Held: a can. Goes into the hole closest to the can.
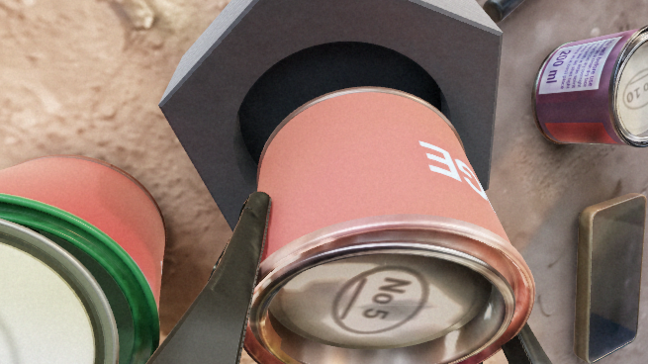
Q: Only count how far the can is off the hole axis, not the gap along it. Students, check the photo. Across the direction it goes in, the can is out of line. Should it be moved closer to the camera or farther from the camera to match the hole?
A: Closer

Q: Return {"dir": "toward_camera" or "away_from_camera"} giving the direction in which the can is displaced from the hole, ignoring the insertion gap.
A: {"dir": "away_from_camera"}

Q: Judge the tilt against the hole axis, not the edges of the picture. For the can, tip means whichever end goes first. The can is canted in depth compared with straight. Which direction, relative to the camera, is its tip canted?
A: Away from the camera

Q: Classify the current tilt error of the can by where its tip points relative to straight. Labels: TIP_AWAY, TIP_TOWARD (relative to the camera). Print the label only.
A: TIP_AWAY

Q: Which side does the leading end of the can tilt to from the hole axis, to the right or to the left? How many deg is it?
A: right, 1 degree
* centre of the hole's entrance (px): (344, 153)
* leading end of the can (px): (362, 186)
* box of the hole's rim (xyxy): [233, 41, 452, 228]
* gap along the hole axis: 12.1 mm
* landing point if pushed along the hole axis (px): (359, 167)
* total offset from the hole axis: 9.3 mm
